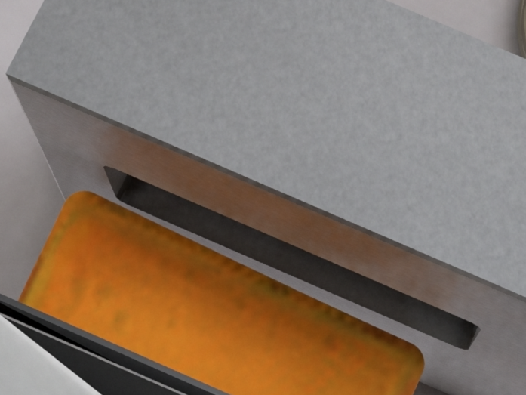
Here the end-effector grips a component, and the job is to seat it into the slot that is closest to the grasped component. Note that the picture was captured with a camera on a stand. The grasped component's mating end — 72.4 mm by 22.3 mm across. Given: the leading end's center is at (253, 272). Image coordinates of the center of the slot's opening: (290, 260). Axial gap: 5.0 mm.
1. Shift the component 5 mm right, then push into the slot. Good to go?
Not yet. Tilt the component's back end 6.2° towards the camera, pivoting on its leading end. Roll it 2.4° counterclockwise, as seen from its back end. Then make that move, and push it straight in.
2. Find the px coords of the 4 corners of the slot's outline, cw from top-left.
(102, 162), (485, 328), (466, 351), (114, 199)
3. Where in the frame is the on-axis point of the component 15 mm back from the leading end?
(218, 345)
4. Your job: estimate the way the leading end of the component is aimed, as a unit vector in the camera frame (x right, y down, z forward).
[0.42, -0.89, 0.17]
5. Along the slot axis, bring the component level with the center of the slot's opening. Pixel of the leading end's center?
(264, 248)
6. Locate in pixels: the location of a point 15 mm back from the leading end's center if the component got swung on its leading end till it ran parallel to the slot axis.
(220, 344)
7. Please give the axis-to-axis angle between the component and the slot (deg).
6.3
